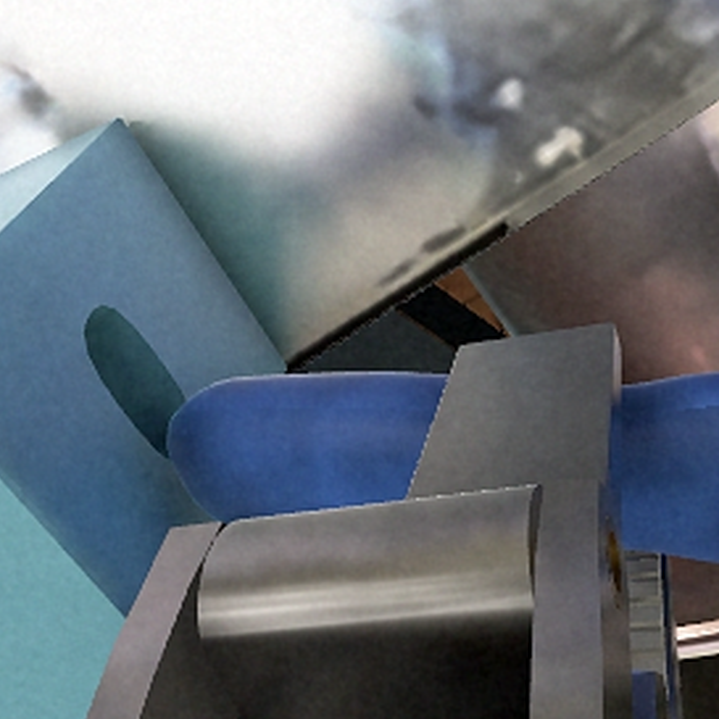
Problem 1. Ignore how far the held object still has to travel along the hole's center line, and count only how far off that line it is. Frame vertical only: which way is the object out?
Toward the bottom
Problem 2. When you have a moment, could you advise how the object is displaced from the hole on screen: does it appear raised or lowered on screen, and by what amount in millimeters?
Lowered, 15.7 mm
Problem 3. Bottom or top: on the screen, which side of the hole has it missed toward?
bottom
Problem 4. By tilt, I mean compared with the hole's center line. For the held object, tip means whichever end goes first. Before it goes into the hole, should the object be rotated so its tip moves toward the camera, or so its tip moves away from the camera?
It should be rotated so its tip moves toward the camera.
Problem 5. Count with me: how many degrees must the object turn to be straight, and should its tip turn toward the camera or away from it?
20 degrees, toward the camera.
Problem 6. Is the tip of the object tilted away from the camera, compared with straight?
Yes
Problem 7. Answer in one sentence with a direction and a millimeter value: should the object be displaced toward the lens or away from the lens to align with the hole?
It should be displaced 3.3 mm away from the lens.
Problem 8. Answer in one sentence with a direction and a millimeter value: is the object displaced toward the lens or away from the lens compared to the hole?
It is displaced 3.3 mm toward the lens.
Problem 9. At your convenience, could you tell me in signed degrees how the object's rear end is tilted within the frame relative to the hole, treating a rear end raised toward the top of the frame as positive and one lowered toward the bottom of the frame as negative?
-19°
